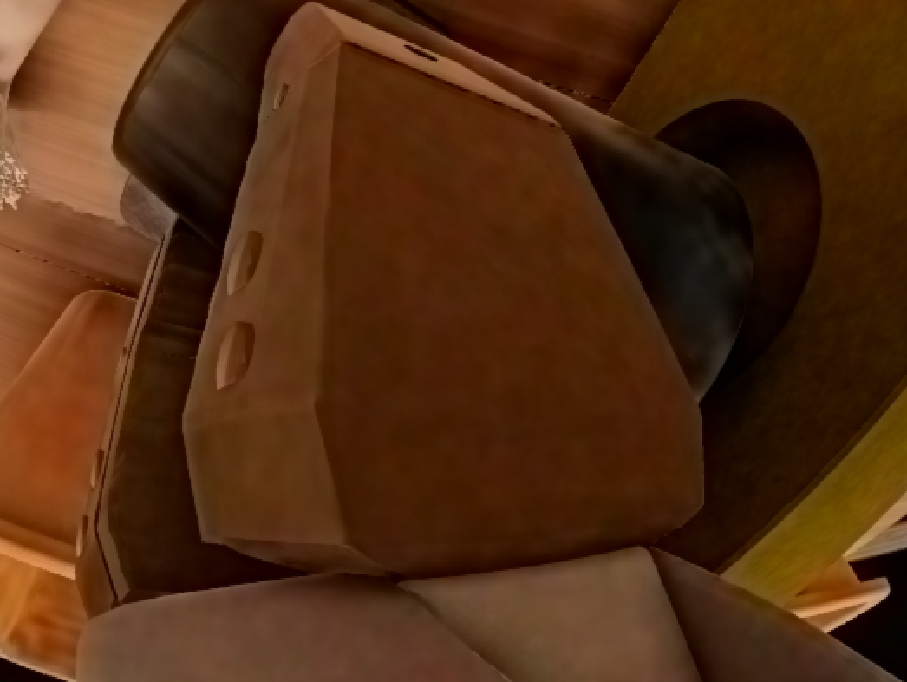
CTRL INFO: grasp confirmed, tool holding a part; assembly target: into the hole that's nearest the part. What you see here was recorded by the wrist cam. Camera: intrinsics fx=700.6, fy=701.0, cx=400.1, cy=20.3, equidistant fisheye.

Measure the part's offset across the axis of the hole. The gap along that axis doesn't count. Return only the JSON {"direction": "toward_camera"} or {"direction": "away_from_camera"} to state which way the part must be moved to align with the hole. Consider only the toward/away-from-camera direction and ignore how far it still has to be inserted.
{"direction": "away_from_camera"}
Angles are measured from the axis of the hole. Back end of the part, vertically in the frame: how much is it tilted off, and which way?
3°, up
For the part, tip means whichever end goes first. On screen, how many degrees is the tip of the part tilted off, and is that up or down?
3°, down
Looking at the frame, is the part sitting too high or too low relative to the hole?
Too low
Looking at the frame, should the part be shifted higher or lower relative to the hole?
Higher
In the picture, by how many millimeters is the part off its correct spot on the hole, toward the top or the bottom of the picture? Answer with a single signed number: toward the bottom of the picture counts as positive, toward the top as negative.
+19.8 mm
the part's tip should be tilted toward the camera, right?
no
